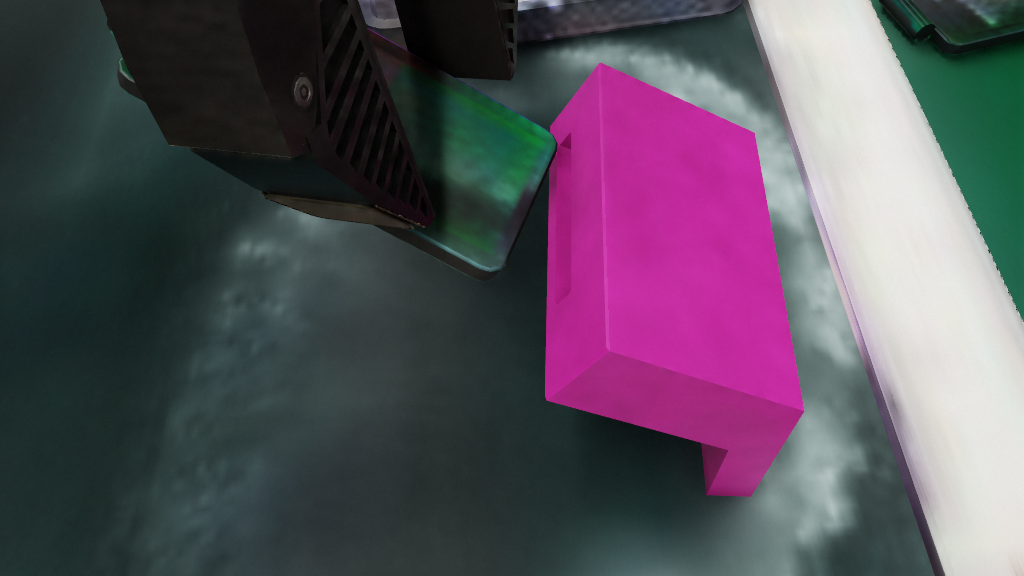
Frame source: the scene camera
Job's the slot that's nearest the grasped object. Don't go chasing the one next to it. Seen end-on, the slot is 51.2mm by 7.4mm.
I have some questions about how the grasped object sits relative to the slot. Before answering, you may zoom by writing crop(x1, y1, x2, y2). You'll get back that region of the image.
crop(290, 70, 600, 380)
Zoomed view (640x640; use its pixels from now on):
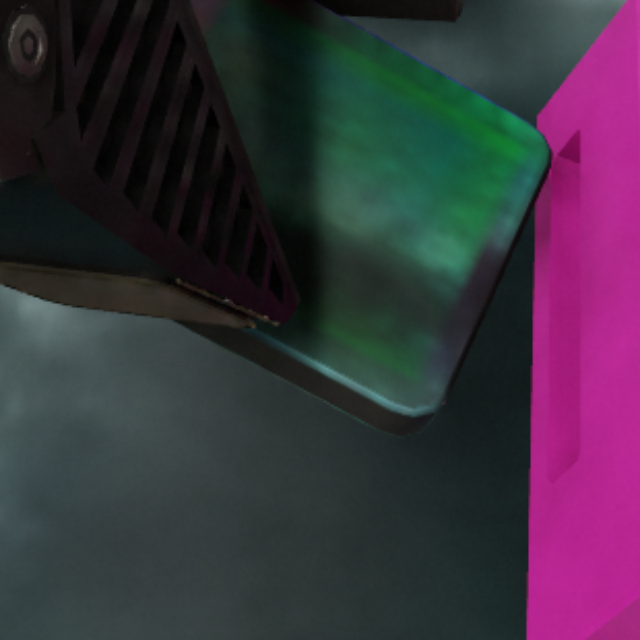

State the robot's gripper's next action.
Swing the grasped object's back end 9 degrees down in the image and 15 degrees closer to the camera, pivoting on its leading end. Turn it 3 degrees counterclockwise, as seen from its back end. Move the grasped object 1.9 mm up in the image and 0.6 mm farther from the camera. Then push it straight in.

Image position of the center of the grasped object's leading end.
[494, 288]

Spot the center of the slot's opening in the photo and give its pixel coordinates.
[564, 297]

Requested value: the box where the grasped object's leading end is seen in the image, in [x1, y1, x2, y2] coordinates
[419, 147, 560, 446]

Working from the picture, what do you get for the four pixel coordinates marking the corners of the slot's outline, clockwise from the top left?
[580, 126], [580, 457], [547, 489], [551, 161]

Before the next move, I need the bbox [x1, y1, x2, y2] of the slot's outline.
[547, 126, 580, 489]

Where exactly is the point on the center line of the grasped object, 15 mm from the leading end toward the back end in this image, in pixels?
[382, 226]

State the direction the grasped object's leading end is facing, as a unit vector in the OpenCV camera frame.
[0.87, 0.47, 0.12]

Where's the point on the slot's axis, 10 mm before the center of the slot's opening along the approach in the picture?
[491, 270]

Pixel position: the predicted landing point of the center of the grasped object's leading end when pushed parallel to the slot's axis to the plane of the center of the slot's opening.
[560, 312]

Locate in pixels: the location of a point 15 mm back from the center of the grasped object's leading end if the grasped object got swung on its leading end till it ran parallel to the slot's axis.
[379, 246]
